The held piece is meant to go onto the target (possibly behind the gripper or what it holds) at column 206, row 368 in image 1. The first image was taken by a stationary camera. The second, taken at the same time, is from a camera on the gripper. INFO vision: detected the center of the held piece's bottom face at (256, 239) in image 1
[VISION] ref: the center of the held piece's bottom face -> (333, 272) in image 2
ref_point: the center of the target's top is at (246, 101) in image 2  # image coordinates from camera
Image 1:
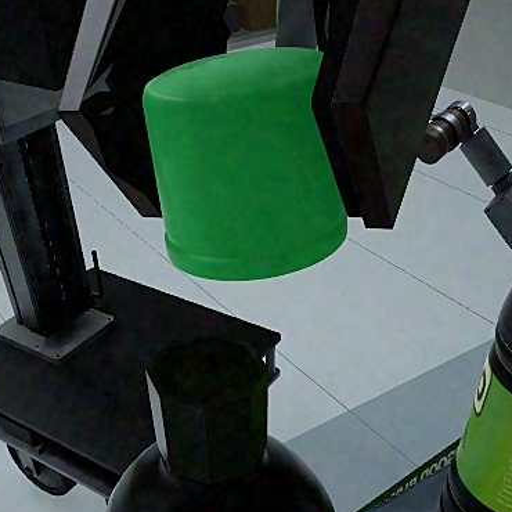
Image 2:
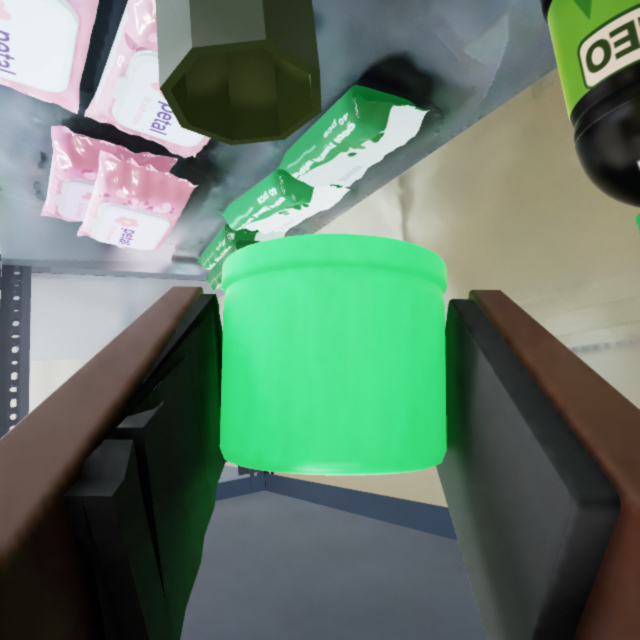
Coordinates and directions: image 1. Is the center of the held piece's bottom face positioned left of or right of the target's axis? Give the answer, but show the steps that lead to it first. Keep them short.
Leading end at (256, 239), target at (206, 368)
Gap along the axis ≈ 28.9 mm
Pushed straight on, it lands at (257, 374)
Its miss has a component of 50.1 px right
Scale that way ≈ 4.96 px/mm
Offset = 50.1 / 4.96 = 10.1 mm
Answer: right
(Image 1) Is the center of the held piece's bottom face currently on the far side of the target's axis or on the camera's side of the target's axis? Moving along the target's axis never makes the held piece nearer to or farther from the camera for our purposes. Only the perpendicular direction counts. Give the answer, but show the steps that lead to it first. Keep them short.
Image 1: leading end at (256, 239), target at (206, 368)
Image 2: leading end at (333, 272), target at (246, 101)
Let g be the gap along the axis, d the offset away from image 1's camera, and s the offset to the right in image 1
s ≈ 10.1 mm
In image 1 it looks 20.9 mm out along the axis: 0.79 g + 0.61 d - 0.03 s = 20.9
In image 2 it looks 21.8 mm out along the axis: 0.82 g - 0.49 d - 0.31 s = 21.8
Solving: g = 28.8 mm, d = -2.6 mm
Answer: camera's side
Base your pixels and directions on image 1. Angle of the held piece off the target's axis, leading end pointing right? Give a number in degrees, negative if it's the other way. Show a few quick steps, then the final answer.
Leading end at (256, 239)
20 mm back along its center line: (242, 109)
If it were straight, that would be at (255, 110)
The difference has a component of 13.0 px left
At about 6.79 px/mm, that's 13.0 / 6.79 = 1.9 mm
Its tail end leans asin(1.9 / 20) = 5° that way, so its leading end points right
Answer: 5
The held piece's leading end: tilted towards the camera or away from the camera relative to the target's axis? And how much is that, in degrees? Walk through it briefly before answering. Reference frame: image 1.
If it were straight, the held piece would be seen about 63° from end-on
It's seen about 67° from end-on
Its tail end leans 67 - 63 = 4° away from the camera, so its leading end points towards the camera
Answer: towards, 4°
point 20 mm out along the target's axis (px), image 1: (200, 280)
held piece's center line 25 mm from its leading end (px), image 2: (332, 459)
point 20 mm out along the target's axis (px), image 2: (257, 225)
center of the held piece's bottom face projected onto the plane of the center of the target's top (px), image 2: (312, 86)
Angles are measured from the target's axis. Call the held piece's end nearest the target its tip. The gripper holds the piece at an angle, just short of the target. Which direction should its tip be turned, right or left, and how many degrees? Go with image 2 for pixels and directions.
Left, 7 degrees
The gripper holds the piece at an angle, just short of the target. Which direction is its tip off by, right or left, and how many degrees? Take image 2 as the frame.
Right, 7 degrees
